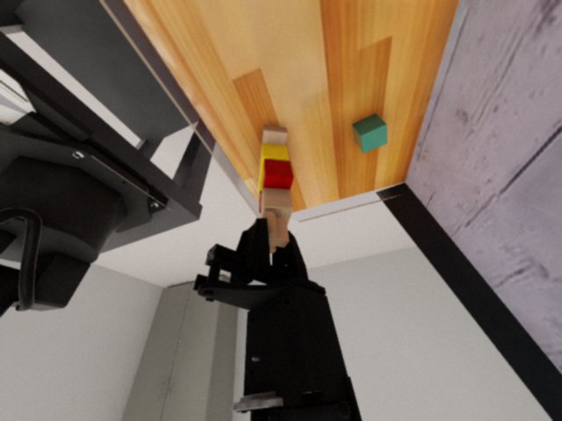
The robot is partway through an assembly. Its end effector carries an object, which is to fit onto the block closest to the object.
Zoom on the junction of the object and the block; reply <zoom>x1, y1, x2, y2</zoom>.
<zoom>230, 190, 330, 290</zoom>
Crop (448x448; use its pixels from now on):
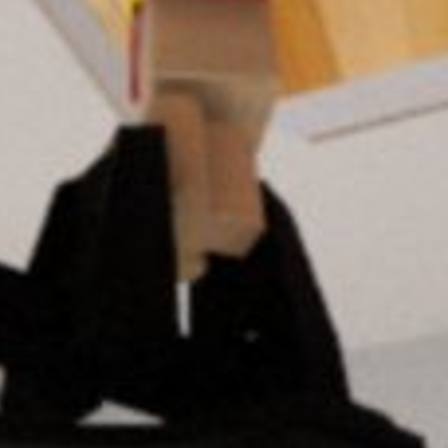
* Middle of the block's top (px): [209, 121]
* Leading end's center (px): [175, 144]
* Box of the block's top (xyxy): [139, 76, 285, 159]
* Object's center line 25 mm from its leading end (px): [178, 238]
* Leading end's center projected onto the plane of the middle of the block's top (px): [173, 116]
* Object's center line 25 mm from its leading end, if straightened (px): [181, 245]
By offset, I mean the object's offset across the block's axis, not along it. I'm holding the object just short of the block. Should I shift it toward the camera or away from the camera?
I should shift it away from the camera.
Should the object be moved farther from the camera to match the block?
Yes
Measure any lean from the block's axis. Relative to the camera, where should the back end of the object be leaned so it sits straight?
Away from the camera
